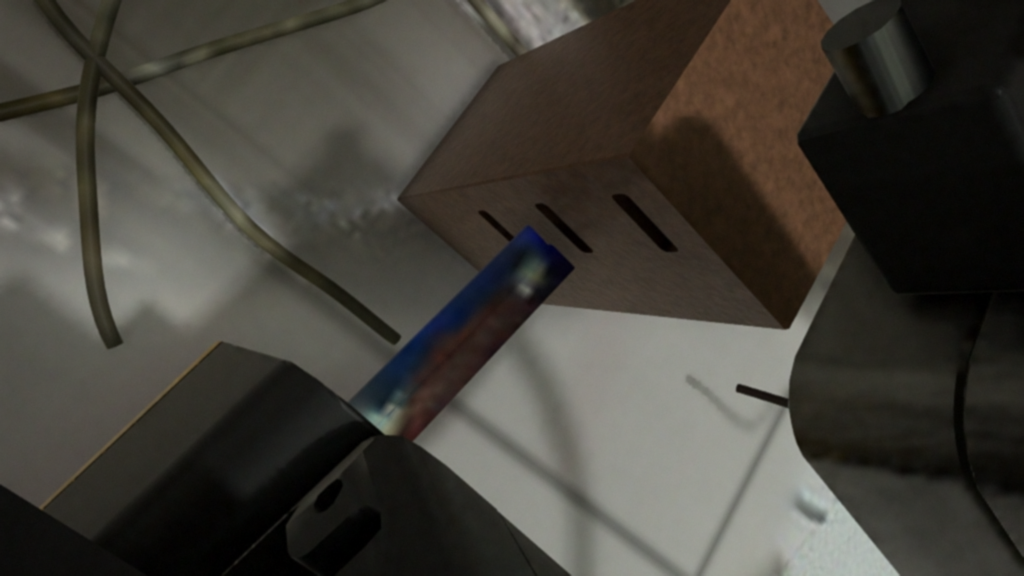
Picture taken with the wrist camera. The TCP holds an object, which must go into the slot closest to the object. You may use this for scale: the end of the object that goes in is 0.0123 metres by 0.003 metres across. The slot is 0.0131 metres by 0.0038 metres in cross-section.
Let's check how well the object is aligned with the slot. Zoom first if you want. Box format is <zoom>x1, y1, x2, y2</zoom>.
<zoom>240, 120, 650, 530</zoom>
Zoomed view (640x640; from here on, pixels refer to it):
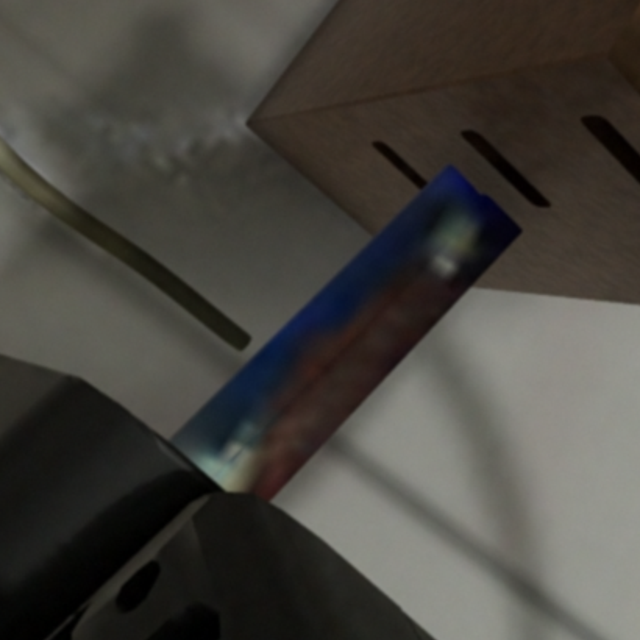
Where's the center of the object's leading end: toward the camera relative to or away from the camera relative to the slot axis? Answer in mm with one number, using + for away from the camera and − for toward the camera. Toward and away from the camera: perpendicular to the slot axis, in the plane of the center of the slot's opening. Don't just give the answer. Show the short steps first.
Leading end at (487, 195), slot at (506, 169)
Gap along the axis ≈ 2.9 mm
Pushed straight in, it lands at (501, 174)
Its miss has a component of 6.8 px away from the camera
Scale that way ≈ 3.46 px/mm
Offset = 6.8 / 3.46 = 2.0 mm
So: 2.0
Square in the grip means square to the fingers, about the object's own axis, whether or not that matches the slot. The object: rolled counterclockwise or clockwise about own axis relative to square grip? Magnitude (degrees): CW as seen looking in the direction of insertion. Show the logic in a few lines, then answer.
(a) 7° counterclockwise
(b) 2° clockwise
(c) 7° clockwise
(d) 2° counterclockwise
Across its leading end, its midline runs from (453, 159) to (521, 231)
Square in the fingers, that would run from (455, 159) to (518, 230)
So it's rolled about 7° counterclockwise
So: a
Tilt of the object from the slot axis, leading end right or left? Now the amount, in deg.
right, 10°
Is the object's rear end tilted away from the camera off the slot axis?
yes
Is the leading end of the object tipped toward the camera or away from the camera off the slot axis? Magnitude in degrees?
toward, 11°
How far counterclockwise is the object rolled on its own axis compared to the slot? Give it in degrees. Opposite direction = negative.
8
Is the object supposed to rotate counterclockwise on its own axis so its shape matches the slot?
no
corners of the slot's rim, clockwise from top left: (456, 131), (475, 129), (555, 207), (535, 207)
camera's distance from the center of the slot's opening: 12.3 cm
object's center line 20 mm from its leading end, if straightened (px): (387, 346)
